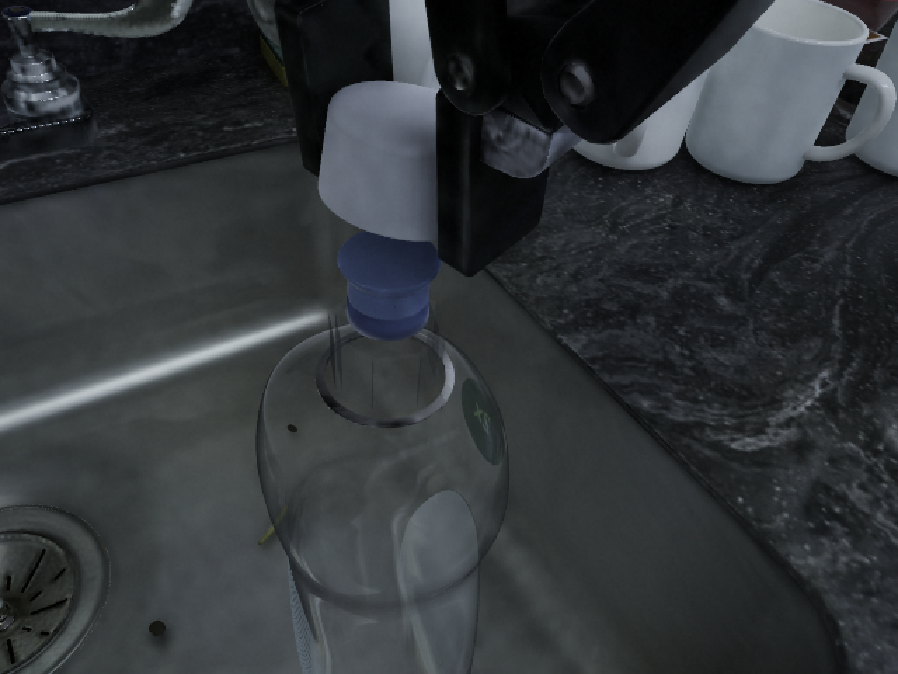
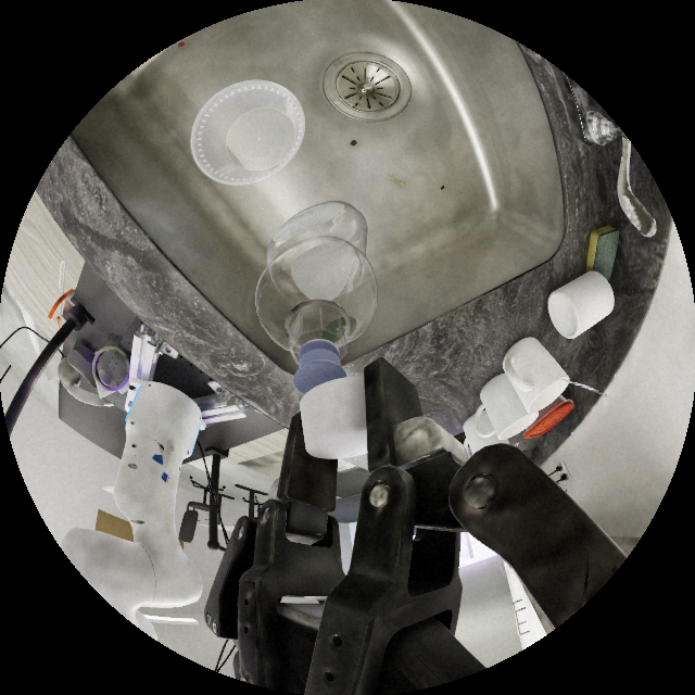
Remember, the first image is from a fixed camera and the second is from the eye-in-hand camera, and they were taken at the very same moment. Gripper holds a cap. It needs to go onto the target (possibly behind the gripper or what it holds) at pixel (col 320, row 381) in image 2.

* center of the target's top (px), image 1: (389, 256)
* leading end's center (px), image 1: (398, 197)
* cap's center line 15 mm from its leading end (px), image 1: (412, 127)
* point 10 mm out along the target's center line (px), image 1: (391, 214)
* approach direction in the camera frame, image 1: [-0.08, 0.73, 0.68]
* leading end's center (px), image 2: (343, 400)
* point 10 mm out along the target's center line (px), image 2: (322, 403)
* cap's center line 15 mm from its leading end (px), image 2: (351, 438)
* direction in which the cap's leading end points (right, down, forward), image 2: [-0.19, -0.75, 0.63]
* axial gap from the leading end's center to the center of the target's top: 8.8 mm
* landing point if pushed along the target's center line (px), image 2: (340, 382)
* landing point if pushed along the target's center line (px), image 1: (397, 233)
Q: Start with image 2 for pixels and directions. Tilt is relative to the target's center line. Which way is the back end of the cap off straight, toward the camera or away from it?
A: Away from the camera, by 8°.
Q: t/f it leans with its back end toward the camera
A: false
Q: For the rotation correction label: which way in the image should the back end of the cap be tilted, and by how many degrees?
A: Left, 4°
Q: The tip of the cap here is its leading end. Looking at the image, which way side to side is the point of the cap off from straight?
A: Left
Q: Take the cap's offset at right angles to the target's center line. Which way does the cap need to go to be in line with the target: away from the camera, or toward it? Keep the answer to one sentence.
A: It needs to go toward the camera.
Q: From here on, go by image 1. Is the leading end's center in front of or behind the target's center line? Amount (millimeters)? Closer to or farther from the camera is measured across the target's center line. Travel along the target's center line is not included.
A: behind, 7.8 mm
